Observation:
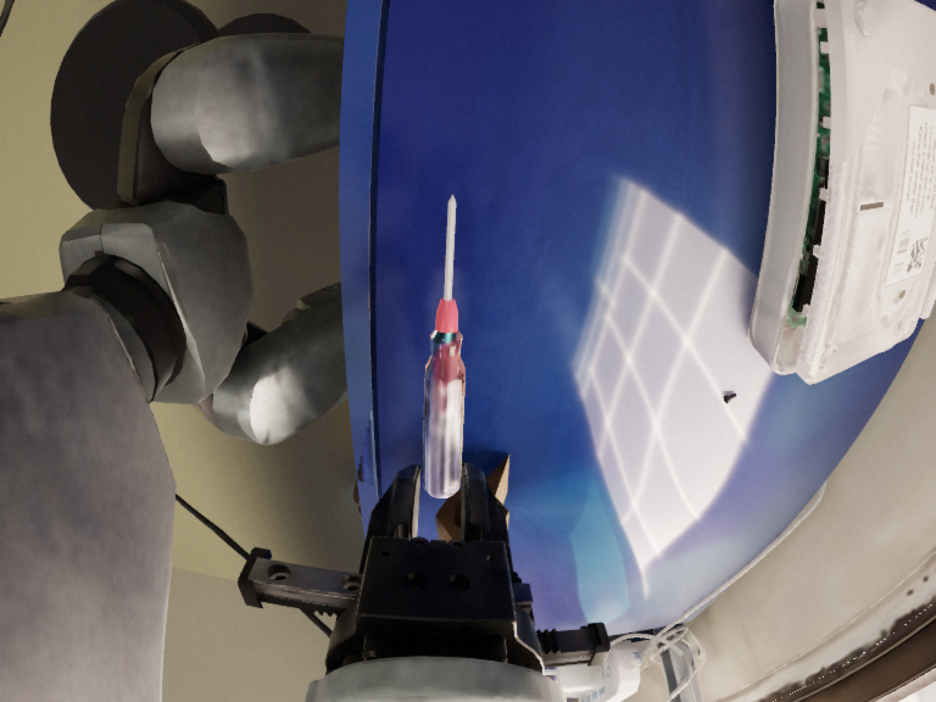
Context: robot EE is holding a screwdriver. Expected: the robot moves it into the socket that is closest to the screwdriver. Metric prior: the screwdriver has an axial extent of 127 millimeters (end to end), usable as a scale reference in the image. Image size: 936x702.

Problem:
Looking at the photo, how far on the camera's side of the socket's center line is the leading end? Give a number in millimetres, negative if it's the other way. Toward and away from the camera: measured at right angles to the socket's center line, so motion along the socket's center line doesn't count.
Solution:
3.5
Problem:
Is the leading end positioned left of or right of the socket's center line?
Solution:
Left
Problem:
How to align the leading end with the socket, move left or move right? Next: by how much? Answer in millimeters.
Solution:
Right, 13.9 mm
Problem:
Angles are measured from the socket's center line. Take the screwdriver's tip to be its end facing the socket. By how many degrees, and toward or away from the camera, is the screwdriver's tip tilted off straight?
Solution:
12 degrees, toward the camera.
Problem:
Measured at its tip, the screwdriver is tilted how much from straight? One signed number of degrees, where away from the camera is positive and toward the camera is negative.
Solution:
-12°
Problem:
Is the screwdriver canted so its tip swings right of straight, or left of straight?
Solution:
Left
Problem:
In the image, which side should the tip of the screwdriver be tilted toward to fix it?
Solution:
Right
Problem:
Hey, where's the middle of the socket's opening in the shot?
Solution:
[472, 513]
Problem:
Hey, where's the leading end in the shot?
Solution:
[441, 490]
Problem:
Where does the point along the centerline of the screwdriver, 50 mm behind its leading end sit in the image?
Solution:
[444, 394]
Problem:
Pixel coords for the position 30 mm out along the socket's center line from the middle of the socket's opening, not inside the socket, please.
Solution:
[471, 476]
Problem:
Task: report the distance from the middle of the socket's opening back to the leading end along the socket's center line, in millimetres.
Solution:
25.7 mm
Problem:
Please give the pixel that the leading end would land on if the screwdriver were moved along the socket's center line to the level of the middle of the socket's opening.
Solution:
[445, 521]
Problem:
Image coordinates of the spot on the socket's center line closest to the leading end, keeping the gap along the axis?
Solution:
[471, 482]
